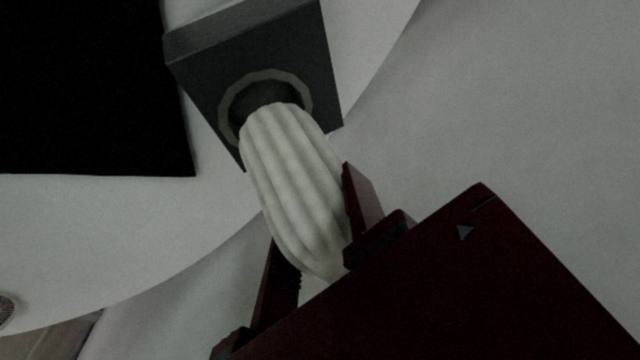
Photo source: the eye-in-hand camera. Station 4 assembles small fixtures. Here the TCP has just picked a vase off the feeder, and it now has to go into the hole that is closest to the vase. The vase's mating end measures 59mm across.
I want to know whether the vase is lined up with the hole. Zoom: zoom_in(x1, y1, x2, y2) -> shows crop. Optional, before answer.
zoom_in(130, 30, 400, 300)
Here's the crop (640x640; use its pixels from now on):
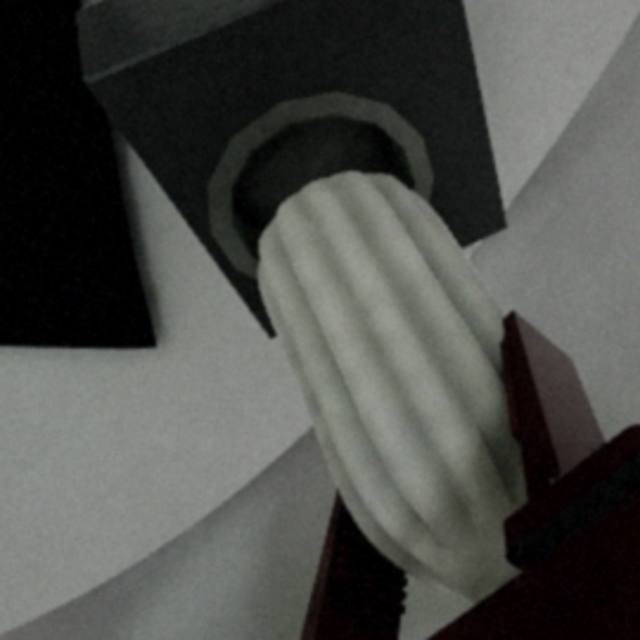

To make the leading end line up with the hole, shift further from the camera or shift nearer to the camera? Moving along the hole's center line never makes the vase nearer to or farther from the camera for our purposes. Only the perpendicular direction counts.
nearer

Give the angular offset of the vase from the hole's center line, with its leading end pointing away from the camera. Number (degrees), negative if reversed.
-9.4

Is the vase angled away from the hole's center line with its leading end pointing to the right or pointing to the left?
left

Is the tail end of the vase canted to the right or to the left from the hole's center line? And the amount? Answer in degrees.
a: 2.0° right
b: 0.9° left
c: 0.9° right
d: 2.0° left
a
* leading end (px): (335, 228)
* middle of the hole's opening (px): (326, 203)
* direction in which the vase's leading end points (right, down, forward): [-0.45, -0.76, 0.46]
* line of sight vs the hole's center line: 36.6°
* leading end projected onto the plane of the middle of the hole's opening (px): (329, 216)
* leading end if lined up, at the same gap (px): (333, 216)
